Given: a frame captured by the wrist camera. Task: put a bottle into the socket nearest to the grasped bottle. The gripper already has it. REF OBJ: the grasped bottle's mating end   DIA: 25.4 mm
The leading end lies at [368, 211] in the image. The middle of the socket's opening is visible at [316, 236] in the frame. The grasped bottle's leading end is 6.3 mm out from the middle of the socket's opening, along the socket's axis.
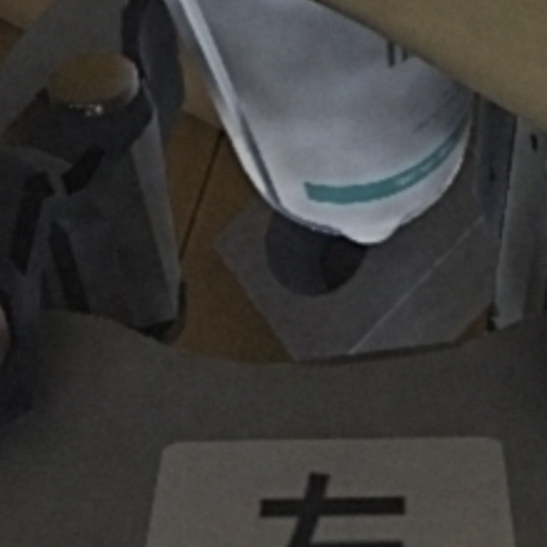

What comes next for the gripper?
Swing the bottle's rear end 13 deg toward the bottom of the picture and 19 deg away from the viewer, pivoting on its leading end. Move the bottle 9.7 mm toward the bottom of the picture and 13.0 mm away from the viewer. Then slide it straight in.
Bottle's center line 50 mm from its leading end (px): [354, 123]
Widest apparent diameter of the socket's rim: 120 px
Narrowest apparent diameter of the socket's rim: 101 px
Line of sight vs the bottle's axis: 18 deg
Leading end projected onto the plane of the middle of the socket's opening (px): [380, 217]
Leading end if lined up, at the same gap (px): [303, 231]
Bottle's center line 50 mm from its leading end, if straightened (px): [245, 150]
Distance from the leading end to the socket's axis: 16.2 mm
